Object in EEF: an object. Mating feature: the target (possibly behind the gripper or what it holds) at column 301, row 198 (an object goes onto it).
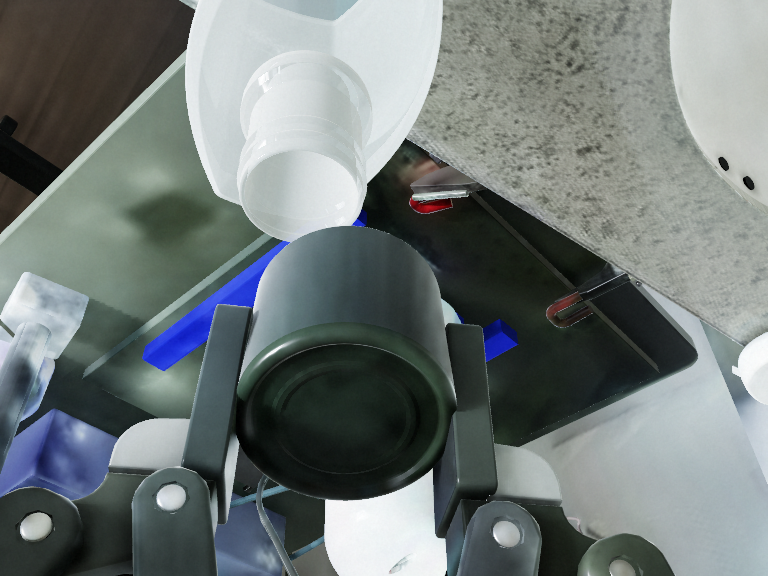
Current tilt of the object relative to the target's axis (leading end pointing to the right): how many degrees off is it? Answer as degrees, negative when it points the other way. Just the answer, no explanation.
1
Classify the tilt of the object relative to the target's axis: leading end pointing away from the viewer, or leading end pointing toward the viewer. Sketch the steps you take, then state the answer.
If it were straight, the object would be seen about 47° from end-on
It's seen about 32° from end-on
Its back end leans 47 - 32 = 15° toward the viewer, so its leading end points away from the viewer
Answer: Away
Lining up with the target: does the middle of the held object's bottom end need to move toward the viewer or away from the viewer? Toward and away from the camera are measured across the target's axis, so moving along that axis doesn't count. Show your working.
Leading end at (348, 306), target at (301, 198)
Gap along the axis ≈ 49.2 mm
Pushed straight on, it lands at (350, 173)
Its miss has a component of 28.0 px toward the viewer
Scale that way ≈ 2.9 px/mm
Offset = 28.0 / 2.9 = 9.7 mm
Answer: Away
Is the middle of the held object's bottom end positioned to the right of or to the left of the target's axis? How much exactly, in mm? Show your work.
Leading end at (348, 306), target at (301, 198)
Gap along the axis ≈ 49.2 mm
Pushed straight on, it lands at (350, 173)
Its miss has a component of 48.2 px to the right
Scale that way ≈ 3.67 px/mm
Offset = 48.2 / 3.67 = 13.1 mm
Answer: Right, 13.1 mm
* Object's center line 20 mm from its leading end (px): (347, 358)
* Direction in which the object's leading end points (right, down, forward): [-0.02, -0.51, 0.86]
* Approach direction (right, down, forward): [-0.02, -0.71, 0.70]
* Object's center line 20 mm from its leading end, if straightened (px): (347, 376)
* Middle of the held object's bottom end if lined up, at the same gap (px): (290, 331)
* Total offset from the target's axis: 16.3 mm
